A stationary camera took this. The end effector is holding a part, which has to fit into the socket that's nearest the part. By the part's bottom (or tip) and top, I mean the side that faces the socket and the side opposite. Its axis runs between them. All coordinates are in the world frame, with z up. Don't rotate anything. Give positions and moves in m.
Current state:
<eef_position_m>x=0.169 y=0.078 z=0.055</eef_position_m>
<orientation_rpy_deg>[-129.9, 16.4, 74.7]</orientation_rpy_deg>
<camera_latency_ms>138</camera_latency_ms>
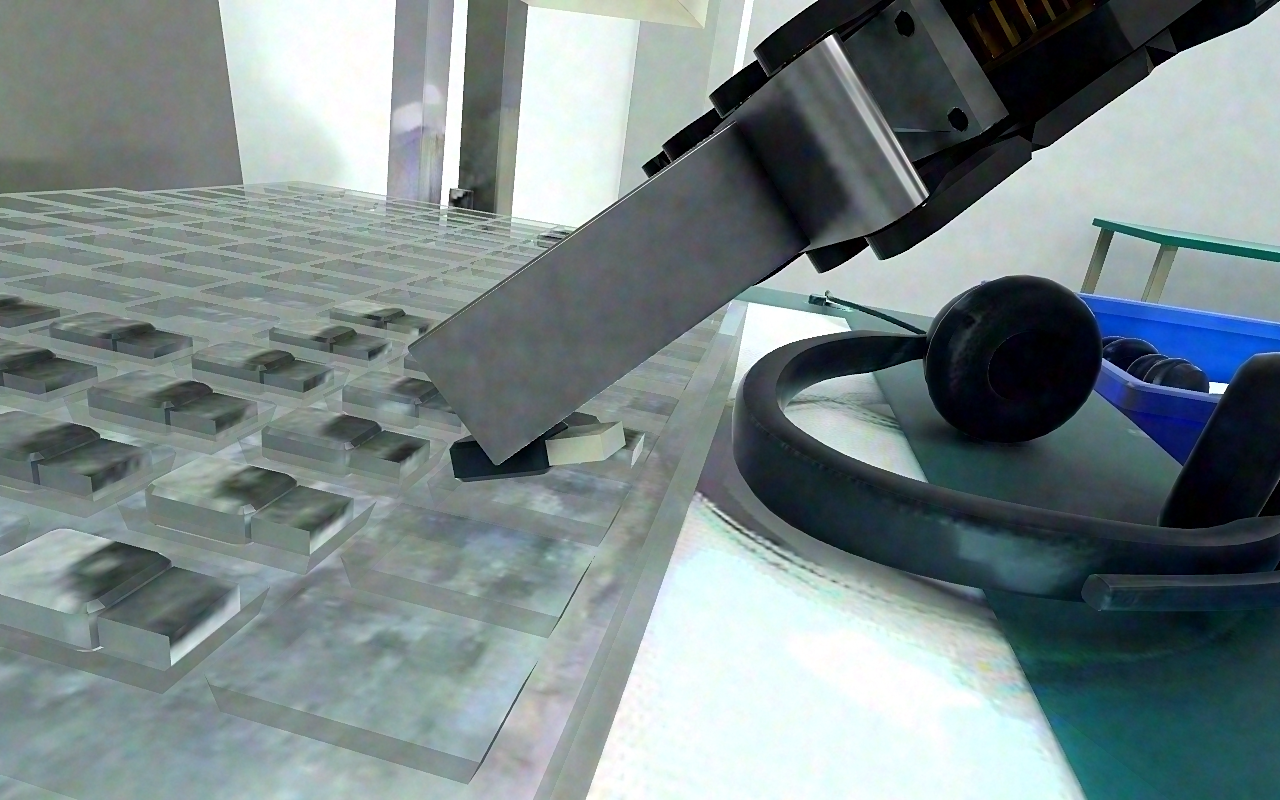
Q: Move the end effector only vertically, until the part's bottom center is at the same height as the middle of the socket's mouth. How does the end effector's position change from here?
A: x=0.000 y=0.000 z=-0.005
